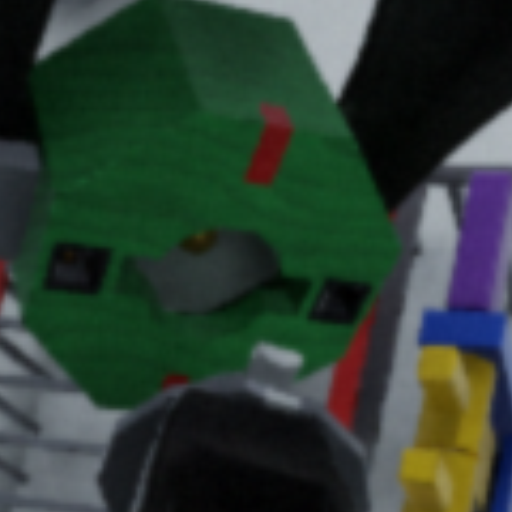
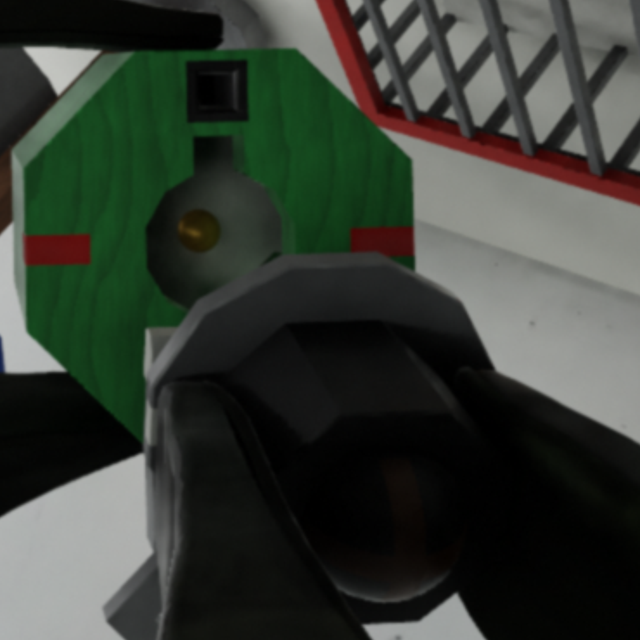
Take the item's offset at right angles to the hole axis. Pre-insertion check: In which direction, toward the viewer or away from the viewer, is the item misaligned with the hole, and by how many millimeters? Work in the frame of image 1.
Toward the viewer, 5 mm

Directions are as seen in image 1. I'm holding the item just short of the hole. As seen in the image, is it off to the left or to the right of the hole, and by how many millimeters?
To the left, 3 mm

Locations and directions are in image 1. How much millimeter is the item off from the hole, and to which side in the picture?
3 mm to the left

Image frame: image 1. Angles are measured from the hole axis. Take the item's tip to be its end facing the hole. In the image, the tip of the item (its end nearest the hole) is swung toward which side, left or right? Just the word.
right

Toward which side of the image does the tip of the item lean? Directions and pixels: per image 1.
Right

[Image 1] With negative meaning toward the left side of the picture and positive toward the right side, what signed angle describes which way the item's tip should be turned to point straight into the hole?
-16°

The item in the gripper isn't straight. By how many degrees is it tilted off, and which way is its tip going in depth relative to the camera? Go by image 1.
9°, tip away from the camera

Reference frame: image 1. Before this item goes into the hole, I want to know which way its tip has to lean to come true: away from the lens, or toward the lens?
Toward the lens

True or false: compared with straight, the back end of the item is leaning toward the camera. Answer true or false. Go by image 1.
true
